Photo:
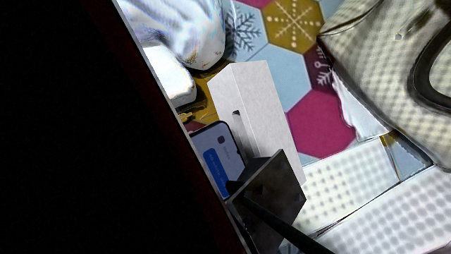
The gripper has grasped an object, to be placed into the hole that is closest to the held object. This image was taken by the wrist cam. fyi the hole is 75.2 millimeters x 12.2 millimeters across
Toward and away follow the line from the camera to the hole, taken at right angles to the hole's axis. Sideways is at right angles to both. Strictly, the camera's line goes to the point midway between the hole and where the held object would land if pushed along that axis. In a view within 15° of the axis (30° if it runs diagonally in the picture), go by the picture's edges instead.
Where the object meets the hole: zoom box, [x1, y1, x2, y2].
[160, 70, 300, 210]
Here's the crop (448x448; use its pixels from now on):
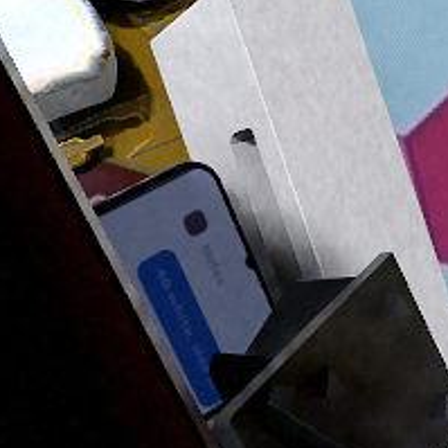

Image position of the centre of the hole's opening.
(279, 248)

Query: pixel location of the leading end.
(251, 257)

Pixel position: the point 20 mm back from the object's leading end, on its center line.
(196, 289)

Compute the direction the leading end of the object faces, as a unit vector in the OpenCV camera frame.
[0.84, -0.43, 0.34]

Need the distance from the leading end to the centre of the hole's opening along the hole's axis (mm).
6

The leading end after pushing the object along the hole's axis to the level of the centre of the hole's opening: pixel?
(266, 249)

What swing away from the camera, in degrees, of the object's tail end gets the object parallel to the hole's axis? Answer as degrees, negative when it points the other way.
-15

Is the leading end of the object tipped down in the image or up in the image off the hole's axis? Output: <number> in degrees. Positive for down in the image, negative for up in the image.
-3

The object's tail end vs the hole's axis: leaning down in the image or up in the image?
down

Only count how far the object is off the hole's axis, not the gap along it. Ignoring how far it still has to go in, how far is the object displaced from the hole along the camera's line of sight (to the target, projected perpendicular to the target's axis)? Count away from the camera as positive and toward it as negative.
+6 mm

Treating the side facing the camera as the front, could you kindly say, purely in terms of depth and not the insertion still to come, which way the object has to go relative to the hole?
Toward the front

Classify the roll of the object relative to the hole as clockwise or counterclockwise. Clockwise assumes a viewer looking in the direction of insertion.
clockwise

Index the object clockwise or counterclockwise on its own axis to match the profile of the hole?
counterclockwise
